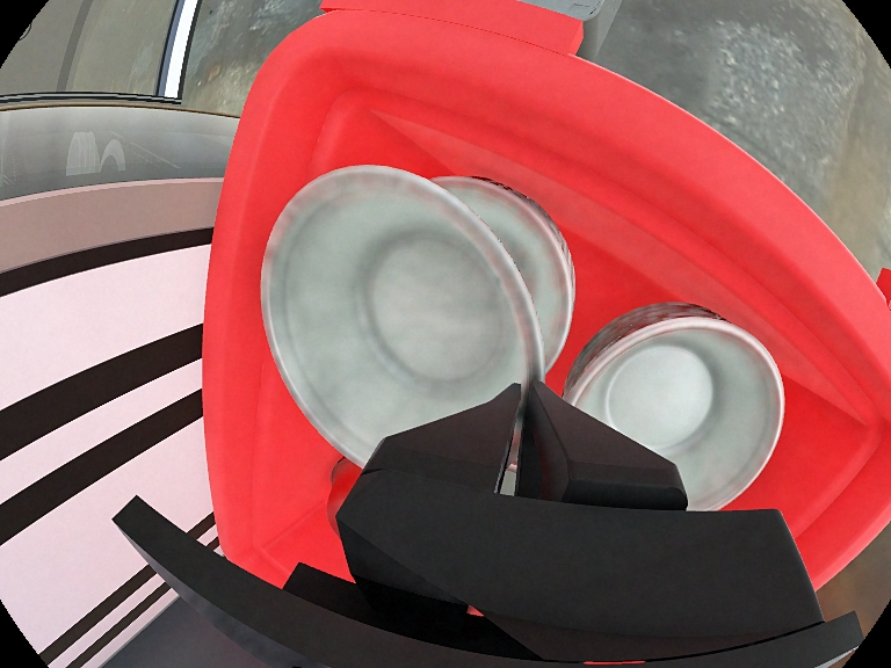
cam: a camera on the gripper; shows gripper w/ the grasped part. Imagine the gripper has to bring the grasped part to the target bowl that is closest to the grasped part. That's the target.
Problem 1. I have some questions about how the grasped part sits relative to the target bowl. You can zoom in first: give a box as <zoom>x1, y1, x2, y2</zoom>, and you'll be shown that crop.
<zoom>200, 30, 610, 440</zoom>
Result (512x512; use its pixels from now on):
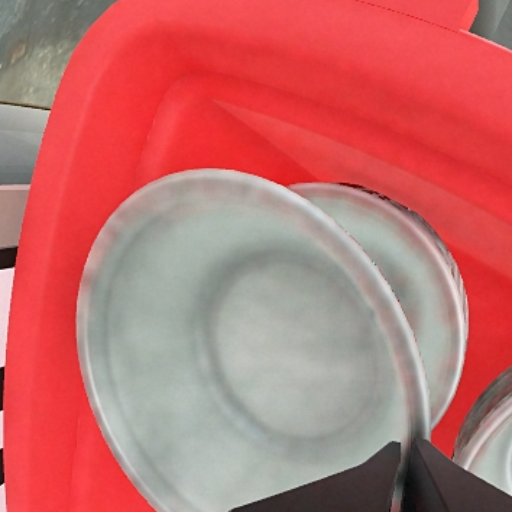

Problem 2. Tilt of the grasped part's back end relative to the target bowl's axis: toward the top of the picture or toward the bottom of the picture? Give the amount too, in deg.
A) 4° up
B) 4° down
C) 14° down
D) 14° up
B

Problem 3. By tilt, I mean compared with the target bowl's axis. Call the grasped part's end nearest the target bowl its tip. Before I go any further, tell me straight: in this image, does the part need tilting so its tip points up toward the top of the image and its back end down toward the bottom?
No

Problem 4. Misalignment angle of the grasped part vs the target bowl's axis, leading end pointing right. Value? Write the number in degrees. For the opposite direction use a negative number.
8

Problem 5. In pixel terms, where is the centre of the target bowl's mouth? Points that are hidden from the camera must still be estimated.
(308, 339)

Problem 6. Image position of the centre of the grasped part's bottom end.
(288, 353)

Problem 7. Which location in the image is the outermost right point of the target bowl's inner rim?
(451, 353)

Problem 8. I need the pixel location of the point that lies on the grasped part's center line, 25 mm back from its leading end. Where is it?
(255, 372)

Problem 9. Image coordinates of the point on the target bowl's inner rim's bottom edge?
(308, 464)

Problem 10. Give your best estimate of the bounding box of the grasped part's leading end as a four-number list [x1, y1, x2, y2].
[209, 249, 387, 445]

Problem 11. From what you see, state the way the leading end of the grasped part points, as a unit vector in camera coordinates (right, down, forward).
[0.47, -0.35, 0.81]

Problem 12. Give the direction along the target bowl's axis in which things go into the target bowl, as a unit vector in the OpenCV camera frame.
[0.35, -0.30, 0.89]

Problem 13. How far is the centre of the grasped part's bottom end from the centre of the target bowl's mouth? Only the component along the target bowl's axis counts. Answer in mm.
27.6 mm

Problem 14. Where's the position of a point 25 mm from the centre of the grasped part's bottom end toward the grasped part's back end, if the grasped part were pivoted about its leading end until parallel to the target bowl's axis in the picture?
(263, 369)

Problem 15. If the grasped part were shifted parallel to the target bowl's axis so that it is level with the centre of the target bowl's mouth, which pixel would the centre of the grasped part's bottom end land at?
(310, 339)
